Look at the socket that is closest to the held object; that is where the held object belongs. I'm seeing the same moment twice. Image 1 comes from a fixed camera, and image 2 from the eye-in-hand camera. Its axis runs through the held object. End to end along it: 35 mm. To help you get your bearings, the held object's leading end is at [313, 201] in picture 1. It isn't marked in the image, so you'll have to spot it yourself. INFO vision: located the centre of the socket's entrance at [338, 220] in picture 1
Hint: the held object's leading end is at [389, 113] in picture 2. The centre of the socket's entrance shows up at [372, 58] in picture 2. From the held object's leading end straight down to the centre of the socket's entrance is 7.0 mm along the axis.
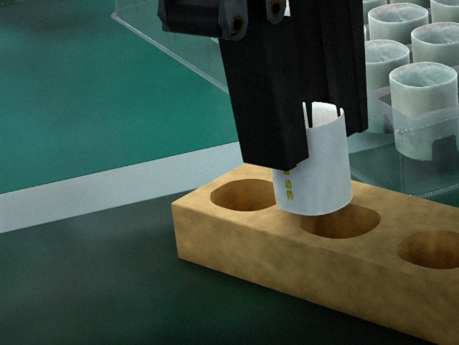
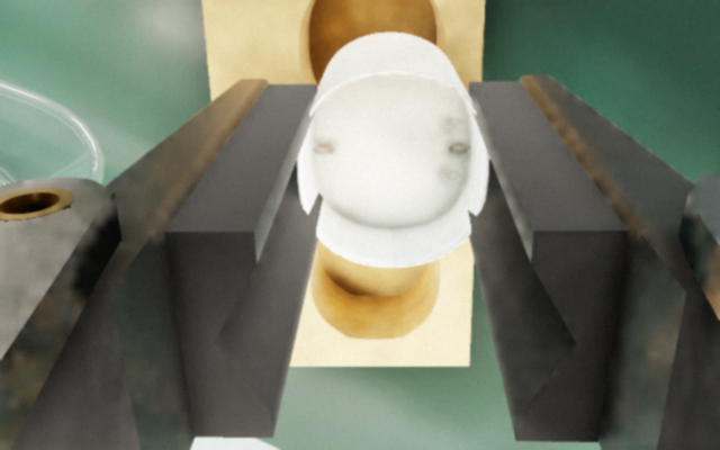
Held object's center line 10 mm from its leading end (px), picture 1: [310, 177]
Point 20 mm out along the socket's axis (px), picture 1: [334, 172]
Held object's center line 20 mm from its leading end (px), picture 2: [390, 145]
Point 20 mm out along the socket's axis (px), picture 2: [371, 75]
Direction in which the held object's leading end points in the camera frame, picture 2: [0.02, -0.41, 0.91]
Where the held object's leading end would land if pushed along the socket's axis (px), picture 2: [388, 105]
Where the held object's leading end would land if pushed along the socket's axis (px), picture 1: [315, 218]
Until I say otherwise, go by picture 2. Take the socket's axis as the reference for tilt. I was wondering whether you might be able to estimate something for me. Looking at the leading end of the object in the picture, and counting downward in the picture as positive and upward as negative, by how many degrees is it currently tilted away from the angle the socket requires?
-3°
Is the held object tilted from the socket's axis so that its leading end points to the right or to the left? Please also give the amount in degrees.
0°
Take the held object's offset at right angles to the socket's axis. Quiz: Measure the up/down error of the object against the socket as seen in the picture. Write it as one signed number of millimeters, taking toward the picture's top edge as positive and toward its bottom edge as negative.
-9.0 mm
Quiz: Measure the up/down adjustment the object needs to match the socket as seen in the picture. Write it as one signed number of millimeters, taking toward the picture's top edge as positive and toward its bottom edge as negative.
+9.0 mm
